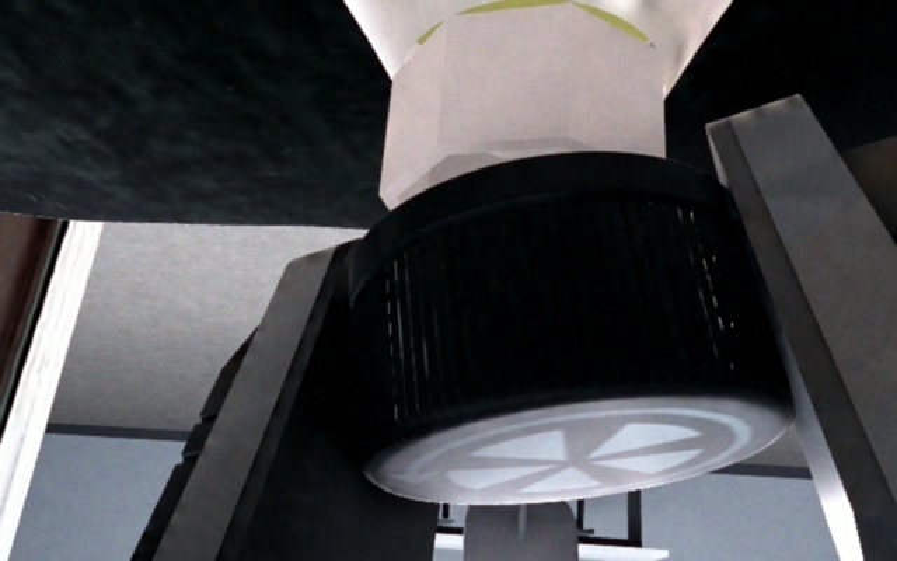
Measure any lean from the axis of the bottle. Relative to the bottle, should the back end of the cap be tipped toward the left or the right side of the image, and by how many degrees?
Toward the left side, 10 degrees
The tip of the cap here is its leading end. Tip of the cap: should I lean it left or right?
Right.
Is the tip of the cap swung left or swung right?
It's swung left.
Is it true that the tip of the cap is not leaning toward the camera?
Yes
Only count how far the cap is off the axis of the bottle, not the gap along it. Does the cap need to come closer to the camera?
No.
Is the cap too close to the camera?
Yes.
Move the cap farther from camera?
Yes
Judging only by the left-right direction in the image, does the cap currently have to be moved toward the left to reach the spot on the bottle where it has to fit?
Yes
